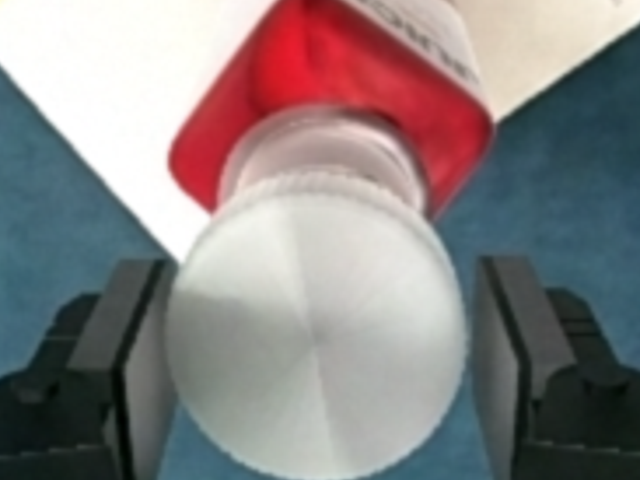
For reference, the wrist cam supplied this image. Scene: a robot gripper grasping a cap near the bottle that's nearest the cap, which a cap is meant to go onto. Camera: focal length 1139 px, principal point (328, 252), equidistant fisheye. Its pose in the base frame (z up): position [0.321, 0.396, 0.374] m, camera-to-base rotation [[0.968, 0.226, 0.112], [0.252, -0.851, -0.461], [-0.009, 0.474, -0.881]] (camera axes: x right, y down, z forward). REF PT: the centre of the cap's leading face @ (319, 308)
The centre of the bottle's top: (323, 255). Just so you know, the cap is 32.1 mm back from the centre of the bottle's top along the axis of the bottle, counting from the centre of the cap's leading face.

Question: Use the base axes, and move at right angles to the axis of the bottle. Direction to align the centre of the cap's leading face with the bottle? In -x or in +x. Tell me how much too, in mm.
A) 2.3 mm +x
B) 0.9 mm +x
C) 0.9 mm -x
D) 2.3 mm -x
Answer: A
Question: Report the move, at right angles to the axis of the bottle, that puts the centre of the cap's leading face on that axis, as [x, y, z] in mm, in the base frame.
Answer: [2.3, -8.3, 0.0]
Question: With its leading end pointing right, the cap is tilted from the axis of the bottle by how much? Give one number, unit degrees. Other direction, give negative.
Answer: 1
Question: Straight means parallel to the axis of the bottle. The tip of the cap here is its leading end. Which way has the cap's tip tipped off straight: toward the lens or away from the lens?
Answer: Away from the lens, by 16°.
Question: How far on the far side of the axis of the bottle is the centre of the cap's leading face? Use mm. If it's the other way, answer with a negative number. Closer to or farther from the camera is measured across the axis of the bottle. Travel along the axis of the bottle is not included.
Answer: -8.6
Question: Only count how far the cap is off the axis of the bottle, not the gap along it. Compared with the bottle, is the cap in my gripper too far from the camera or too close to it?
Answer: It's too close to the camera.
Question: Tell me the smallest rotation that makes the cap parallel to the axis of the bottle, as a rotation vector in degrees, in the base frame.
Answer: [15, 4, 0]
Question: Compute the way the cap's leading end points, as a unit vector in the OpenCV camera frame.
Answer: [0.01, -0.22, 0.98]
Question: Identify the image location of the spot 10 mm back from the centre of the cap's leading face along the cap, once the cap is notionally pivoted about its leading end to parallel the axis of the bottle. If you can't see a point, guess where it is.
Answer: (317, 345)
